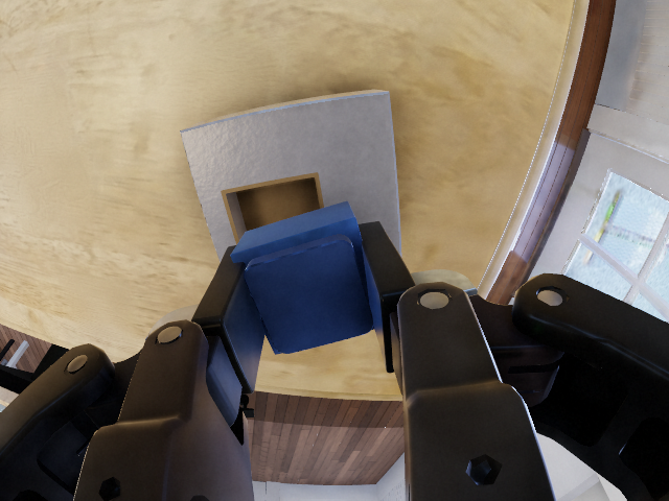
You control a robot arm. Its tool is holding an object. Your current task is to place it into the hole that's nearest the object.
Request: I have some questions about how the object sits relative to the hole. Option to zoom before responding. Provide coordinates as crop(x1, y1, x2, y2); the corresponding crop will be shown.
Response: crop(150, 60, 440, 350)
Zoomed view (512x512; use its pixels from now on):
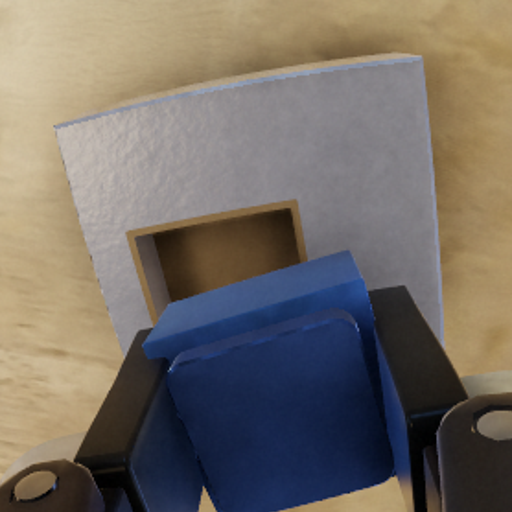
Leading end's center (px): (285,361)
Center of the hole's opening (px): (227,294)
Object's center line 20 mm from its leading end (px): (284,416)
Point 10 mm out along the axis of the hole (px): (223,315)
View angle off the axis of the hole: 25°
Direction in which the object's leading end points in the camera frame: [-0.06, -0.35, 0.94]
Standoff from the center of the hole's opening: 28.4 mm
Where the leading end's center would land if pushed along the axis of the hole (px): (283,292)
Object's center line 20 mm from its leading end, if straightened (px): (287,433)

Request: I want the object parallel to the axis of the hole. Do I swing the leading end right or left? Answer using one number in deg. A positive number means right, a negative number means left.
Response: -2

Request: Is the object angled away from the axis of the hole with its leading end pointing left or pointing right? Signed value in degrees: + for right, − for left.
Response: 2

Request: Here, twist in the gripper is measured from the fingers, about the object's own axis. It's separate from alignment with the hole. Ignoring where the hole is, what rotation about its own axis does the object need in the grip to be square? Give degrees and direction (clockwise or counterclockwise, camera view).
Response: 7° clockwise

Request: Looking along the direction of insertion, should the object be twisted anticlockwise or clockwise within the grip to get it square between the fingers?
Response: clockwise

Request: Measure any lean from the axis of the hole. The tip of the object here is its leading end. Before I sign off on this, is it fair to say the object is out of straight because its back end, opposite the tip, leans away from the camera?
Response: No

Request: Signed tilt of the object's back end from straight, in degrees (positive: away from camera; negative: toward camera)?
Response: -9°

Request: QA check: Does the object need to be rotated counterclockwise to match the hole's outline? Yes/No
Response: No
